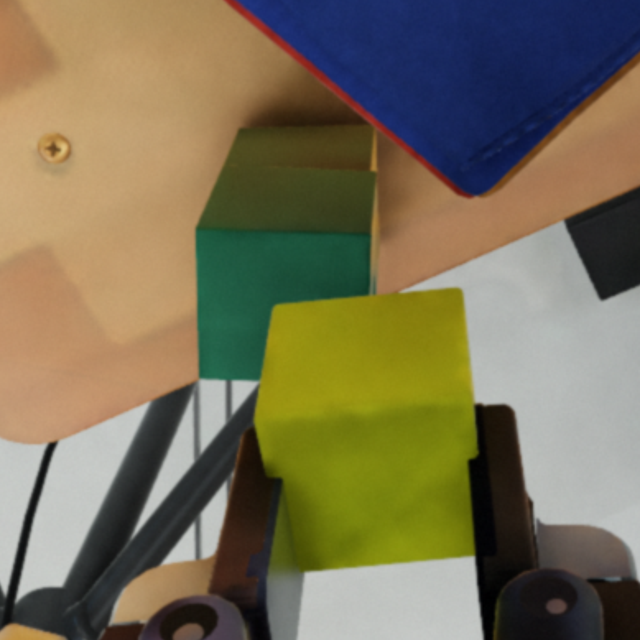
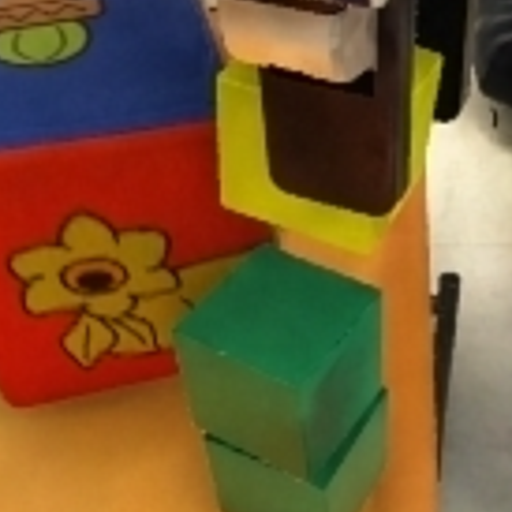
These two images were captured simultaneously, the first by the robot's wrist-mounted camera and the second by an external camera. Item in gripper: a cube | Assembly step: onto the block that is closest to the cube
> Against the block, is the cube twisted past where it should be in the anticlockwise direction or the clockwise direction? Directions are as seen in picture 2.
anticlockwise

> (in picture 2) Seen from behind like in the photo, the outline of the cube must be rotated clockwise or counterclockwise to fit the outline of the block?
clockwise

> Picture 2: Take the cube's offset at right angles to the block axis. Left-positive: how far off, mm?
-10.6 mm

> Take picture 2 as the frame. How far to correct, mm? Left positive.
10.6 mm

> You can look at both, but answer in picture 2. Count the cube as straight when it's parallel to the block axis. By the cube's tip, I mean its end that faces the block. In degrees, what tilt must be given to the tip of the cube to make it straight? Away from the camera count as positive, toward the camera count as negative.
-3°

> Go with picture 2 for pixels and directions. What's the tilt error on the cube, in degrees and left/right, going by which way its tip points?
6° left

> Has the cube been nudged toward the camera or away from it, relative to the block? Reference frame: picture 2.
Away from it
